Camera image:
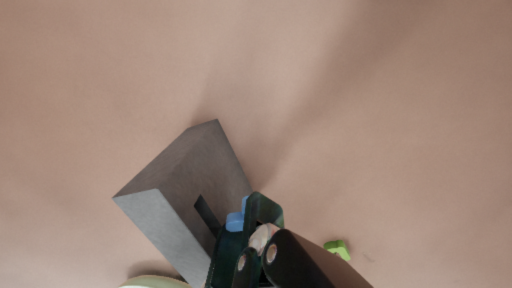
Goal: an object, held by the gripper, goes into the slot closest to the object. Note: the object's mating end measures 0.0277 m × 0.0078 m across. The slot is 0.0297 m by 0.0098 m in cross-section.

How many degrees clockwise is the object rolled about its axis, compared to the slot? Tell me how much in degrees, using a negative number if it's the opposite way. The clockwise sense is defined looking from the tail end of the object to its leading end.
0.6

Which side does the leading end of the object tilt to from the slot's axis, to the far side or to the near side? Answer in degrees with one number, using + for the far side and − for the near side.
-16.0

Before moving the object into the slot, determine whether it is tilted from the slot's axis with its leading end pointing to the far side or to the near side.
Near side

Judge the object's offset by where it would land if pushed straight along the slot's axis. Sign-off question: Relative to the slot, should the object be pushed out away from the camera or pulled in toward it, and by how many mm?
In toward the camera, 5.0 mm
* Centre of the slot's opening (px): (208, 217)
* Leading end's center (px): (226, 223)
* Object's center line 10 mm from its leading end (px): (242, 220)
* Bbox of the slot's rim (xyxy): [193, 193, 221, 240]
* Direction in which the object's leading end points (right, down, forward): [-0.98, 0.17, 0.06]

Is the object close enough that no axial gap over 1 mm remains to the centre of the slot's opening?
No
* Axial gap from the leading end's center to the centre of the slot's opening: 9.0 mm
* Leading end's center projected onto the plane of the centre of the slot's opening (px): (213, 224)
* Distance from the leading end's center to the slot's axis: 6.8 mm
